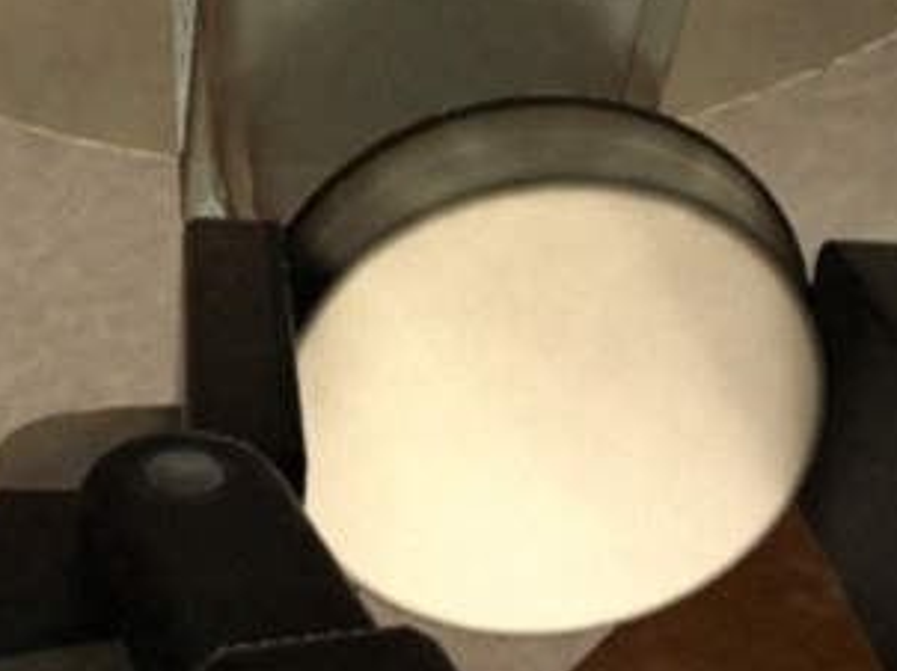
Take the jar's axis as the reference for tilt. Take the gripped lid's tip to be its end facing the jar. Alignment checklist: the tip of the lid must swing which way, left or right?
right
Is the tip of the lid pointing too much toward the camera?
No
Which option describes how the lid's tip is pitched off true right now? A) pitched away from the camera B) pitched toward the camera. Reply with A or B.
A
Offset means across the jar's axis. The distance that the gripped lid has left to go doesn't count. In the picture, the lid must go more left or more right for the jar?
More left
